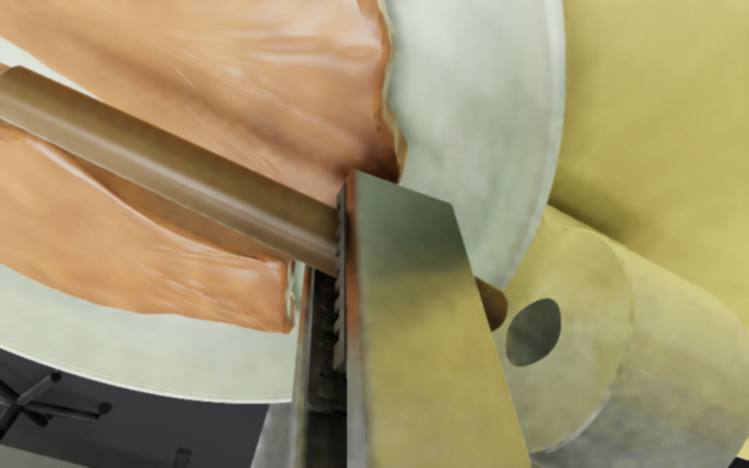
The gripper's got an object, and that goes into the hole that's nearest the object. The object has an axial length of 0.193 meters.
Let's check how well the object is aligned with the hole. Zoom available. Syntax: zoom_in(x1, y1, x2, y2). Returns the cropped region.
zoom_in(240, 88, 620, 468)
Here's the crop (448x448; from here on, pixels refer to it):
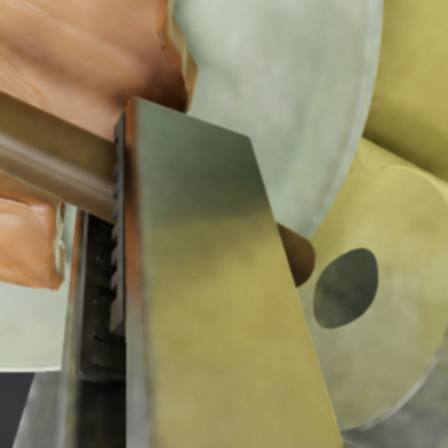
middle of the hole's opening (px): [343, 288]
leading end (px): [301, 271]
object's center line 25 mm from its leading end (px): [185, 218]
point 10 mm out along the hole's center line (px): [301, 269]
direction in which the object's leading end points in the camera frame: [0.88, 0.41, 0.22]
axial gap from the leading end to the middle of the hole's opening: 10.9 mm
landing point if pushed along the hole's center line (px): [348, 291]
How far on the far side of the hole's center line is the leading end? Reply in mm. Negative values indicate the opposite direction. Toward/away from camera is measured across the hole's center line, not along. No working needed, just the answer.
-1.8
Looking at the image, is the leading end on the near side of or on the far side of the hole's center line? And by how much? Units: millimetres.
1.8 mm to the near side
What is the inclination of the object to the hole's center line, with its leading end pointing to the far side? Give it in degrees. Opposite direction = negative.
0
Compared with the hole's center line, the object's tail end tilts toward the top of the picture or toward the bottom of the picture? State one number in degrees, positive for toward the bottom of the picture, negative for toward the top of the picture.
0
